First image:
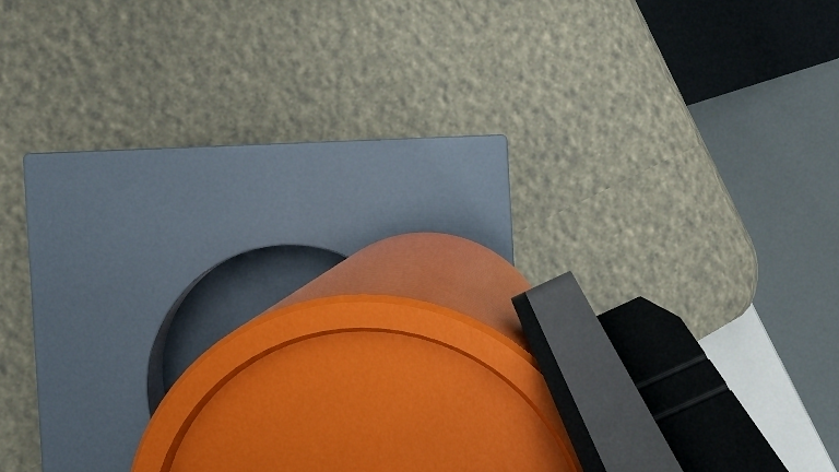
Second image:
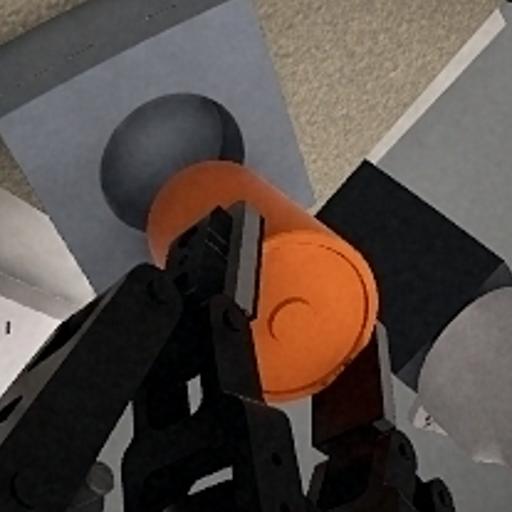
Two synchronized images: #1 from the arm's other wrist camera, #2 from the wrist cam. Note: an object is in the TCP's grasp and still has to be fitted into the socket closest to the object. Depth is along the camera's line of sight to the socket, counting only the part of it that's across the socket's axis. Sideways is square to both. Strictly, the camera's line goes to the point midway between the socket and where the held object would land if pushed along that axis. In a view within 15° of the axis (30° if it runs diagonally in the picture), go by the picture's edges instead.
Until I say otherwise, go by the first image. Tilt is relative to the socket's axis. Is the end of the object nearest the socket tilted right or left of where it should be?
right
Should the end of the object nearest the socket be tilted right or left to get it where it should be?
left
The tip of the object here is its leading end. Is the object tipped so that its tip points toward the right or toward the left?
Its tip points toward the right.
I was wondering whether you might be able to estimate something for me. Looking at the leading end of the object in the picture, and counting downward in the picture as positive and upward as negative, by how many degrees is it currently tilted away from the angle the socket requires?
-4.2°
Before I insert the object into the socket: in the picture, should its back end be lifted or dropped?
Lifted
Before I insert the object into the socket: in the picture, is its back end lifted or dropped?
Dropped
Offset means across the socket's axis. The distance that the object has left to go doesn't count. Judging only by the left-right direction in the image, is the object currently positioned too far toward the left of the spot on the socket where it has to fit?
No
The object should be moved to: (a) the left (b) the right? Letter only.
a
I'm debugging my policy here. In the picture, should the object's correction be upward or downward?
Downward
